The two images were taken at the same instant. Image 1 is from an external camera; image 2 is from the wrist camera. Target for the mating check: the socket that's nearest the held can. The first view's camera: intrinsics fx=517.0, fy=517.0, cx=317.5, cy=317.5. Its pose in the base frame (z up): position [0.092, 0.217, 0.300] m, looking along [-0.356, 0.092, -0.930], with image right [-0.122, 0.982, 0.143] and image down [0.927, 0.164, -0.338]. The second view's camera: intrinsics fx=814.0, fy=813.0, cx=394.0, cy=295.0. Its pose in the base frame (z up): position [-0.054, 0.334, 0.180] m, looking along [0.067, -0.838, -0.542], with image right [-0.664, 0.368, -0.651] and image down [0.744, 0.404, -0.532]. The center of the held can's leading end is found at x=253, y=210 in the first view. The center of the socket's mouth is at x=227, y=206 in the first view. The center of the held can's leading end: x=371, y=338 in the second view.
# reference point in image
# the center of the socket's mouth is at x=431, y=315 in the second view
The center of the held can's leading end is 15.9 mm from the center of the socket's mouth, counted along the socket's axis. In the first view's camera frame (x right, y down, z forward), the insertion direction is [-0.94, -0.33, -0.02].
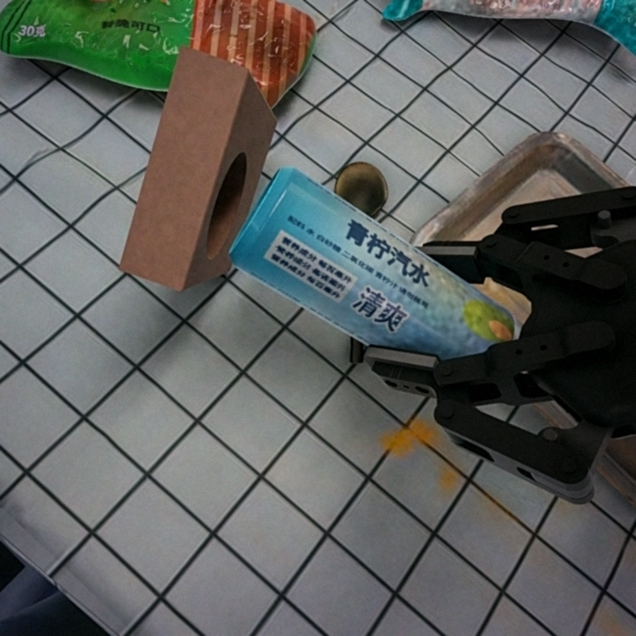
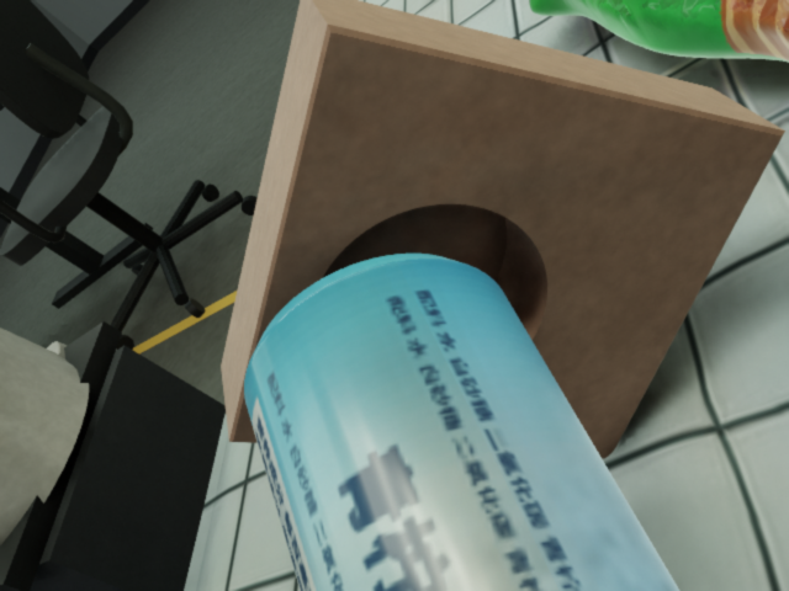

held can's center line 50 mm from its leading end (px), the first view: x=343, y=267
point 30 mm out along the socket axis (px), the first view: x=284, y=227
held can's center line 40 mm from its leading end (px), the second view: x=450, y=519
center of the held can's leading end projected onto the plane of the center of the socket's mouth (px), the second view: x=355, y=295
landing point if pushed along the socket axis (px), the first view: x=221, y=199
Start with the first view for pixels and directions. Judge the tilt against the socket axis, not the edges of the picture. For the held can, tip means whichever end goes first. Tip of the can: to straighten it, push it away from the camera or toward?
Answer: Away
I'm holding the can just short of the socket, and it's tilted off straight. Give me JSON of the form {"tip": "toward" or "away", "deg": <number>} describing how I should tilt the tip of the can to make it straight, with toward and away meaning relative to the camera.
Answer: {"tip": "away", "deg": 11.5}
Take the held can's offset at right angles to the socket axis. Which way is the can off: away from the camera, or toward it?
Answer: toward
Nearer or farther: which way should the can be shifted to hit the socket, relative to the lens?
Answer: Farther
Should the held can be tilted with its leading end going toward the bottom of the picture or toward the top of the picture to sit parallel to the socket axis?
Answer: down
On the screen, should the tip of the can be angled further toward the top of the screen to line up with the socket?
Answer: No
